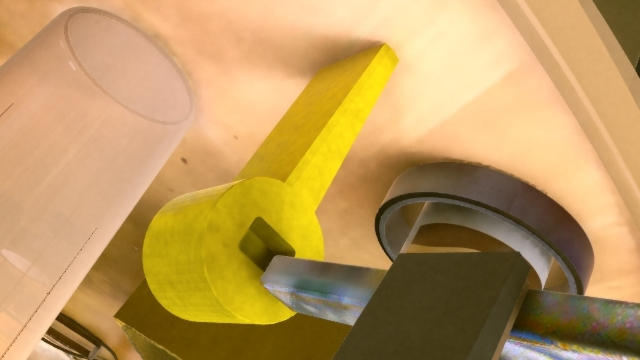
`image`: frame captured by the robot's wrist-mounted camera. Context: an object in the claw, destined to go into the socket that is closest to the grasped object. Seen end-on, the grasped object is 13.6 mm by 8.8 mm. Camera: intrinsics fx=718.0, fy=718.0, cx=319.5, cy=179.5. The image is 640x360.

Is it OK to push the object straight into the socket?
Not yet. Swing the object's rear end 7.0 deg toward the top of the picture, pivoting on its leading end. Turn it 4.0 deg clockwise, as seen from its rear end. Move the object 8.6 mm toward the top of the picture. Then push it straight in.

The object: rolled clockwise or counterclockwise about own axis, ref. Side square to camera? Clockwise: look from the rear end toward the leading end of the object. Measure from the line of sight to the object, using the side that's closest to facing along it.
Clockwise

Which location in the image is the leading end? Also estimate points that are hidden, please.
[283, 283]

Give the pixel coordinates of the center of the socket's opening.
[267, 249]

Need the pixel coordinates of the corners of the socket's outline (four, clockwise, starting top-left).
[258, 213], [297, 251], [277, 284], [236, 246]

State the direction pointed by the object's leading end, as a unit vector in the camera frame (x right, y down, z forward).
[-0.60, 0.01, 0.80]

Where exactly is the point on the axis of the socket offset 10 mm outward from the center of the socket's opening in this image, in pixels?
[291, 247]

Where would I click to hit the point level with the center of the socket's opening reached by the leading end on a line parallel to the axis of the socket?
[271, 283]
